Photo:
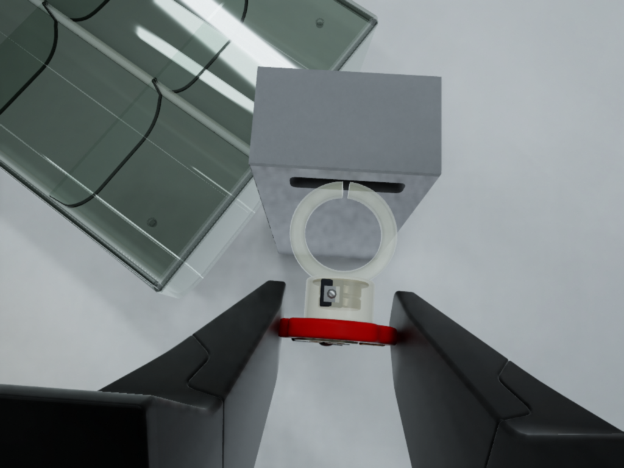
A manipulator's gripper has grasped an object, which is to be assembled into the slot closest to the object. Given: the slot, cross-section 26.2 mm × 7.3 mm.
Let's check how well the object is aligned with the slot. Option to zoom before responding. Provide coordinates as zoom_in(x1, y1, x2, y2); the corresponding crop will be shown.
zoom_in(200, 130, 510, 440)
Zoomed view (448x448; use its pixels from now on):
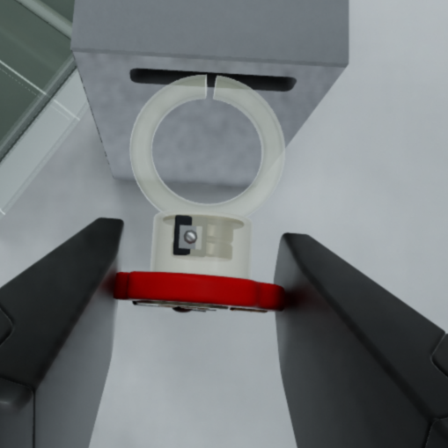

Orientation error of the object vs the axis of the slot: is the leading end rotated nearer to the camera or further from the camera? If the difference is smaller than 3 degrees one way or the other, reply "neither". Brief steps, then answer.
If it were straight, the object would be seen about 71° from end-on
It's seen about 71° from end-on
Its back end leans 71 - 71 = 0°
Answer: neither

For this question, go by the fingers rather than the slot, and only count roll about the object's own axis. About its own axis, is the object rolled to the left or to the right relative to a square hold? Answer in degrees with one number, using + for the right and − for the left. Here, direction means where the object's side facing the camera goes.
-1

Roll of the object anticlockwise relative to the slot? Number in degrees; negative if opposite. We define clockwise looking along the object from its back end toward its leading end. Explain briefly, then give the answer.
Across its leading end, its midline runs from [173, 74] to [248, 79]
Matched to the slot, that would run from [173, 74] to [248, 79]
So it's rolled about 0°
Answer: 0

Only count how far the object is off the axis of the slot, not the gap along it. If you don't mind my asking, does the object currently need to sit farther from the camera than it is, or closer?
farther

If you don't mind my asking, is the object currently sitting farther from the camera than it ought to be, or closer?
closer

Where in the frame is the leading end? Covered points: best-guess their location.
[211, 77]

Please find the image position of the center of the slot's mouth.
[212, 80]

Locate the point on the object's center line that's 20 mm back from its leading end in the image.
[204, 207]

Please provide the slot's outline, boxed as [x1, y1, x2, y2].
[129, 67, 299, 92]

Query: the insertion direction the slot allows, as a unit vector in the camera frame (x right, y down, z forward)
[0.06, -0.97, 0.23]

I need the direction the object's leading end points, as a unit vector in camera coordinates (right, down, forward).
[0.07, -0.97, 0.23]

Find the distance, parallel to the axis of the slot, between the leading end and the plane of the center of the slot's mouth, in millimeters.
1.4 mm

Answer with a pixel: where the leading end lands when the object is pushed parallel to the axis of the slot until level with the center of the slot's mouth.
[211, 68]
